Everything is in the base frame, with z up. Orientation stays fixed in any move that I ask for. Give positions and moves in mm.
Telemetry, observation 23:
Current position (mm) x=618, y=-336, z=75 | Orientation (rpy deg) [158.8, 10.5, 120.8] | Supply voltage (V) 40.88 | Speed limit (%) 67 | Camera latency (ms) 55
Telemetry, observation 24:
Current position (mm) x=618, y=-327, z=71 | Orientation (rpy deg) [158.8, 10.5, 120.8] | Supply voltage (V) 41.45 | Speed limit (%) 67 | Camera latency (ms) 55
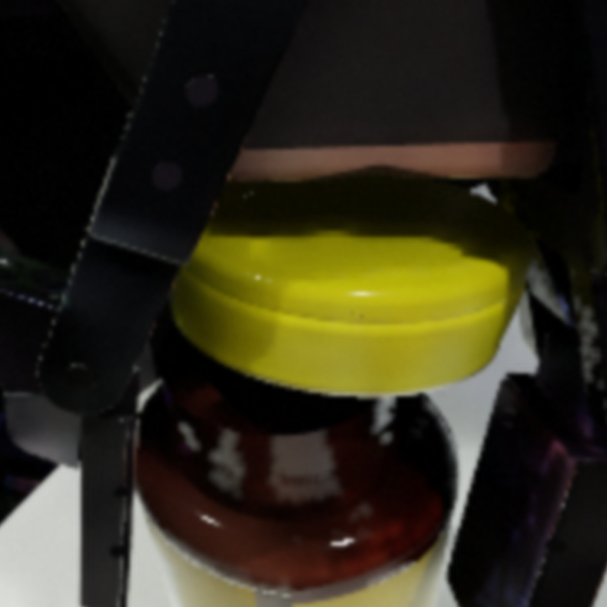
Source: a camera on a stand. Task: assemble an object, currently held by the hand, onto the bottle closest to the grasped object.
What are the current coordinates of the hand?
x=618, y=-327, z=71

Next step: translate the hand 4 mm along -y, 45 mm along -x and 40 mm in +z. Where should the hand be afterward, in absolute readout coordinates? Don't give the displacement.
x=573, y=-331, z=111

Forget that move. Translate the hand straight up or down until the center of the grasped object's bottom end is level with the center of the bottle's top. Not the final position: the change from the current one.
x=0, y=0, z=-8

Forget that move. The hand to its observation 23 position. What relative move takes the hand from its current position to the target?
x=0, y=-9, z=4
